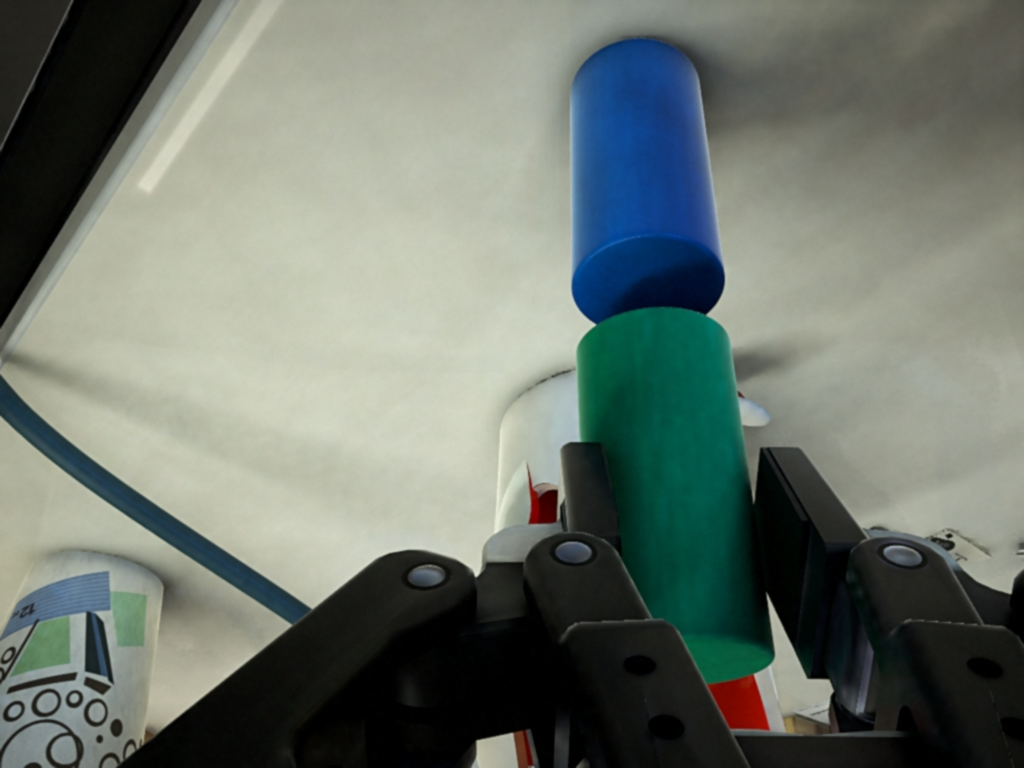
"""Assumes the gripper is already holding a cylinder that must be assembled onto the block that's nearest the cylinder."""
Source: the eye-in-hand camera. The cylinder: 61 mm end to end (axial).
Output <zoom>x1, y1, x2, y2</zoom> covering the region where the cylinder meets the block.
<zoom>380, 168, 980, 768</zoom>
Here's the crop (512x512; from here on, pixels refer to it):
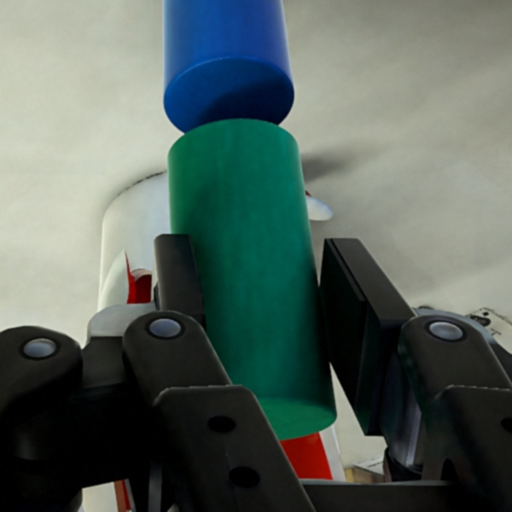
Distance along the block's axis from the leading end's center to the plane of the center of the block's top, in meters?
0.0098 m
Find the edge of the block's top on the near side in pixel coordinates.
(225, 57)
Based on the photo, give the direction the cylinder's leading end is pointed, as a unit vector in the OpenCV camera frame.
[-0.01, -0.86, 0.51]
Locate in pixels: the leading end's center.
(232, 155)
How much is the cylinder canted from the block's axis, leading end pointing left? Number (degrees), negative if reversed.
1
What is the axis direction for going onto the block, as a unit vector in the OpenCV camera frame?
[0.03, -0.81, 0.59]
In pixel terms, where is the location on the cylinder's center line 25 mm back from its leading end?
(241, 254)
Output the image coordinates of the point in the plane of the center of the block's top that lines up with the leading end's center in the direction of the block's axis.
(229, 122)
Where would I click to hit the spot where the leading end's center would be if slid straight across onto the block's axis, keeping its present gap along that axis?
(230, 136)
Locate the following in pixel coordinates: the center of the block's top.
(228, 103)
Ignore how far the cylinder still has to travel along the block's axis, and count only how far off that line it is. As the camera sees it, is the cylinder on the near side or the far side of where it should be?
the far side
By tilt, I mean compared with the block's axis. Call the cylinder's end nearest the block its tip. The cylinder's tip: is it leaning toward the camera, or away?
toward
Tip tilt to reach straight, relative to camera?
6° away from the camera.
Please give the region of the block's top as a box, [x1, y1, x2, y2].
[163, 57, 294, 144]
